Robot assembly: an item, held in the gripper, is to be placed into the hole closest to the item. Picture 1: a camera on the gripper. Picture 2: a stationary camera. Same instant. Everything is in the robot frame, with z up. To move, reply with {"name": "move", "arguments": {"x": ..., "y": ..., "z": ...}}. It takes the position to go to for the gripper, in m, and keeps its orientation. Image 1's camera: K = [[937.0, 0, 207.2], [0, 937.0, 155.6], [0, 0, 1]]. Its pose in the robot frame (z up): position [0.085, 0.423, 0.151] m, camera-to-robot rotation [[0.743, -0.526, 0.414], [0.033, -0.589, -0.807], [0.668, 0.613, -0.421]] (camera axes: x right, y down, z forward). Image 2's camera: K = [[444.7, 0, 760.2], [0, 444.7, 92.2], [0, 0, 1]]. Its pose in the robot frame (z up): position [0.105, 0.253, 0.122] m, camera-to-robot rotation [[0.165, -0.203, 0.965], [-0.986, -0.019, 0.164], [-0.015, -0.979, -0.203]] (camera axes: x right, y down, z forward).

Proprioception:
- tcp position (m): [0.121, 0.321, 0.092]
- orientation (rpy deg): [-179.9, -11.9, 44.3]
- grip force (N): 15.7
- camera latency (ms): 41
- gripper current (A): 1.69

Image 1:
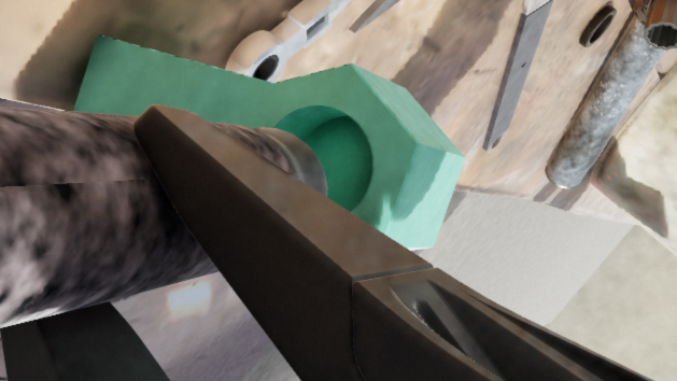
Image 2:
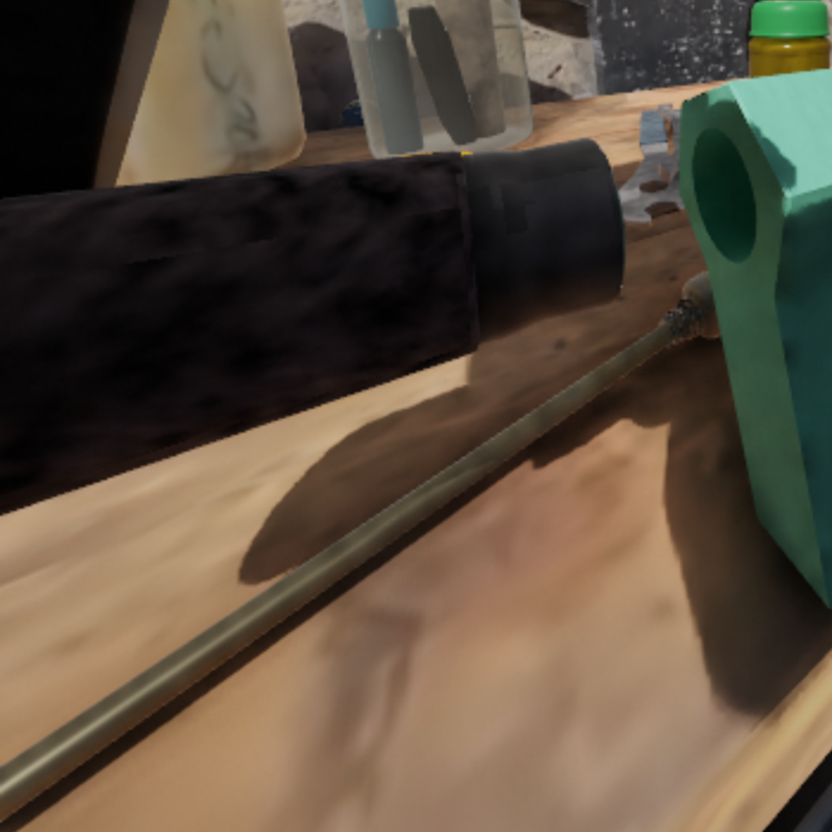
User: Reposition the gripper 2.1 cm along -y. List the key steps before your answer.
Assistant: Now at [0.121, 0.321, 0.092]
Move by [0.000, -0.021, 0.000]
x: 0.121 + 0.000 = 0.121
y: 0.321 - 0.021 = 0.300
z: 0.092 + 0.000 = 0.092
So: {"name": "move", "arguments": {"x": 0.121, "y": 0.300, "z": 0.092}}
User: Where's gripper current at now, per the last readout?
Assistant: 1.69 A
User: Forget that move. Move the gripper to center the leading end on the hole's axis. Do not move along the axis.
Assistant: {"name": "move", "arguments": {"x": 0.124, "y": 0.324, "z": 0.088}}
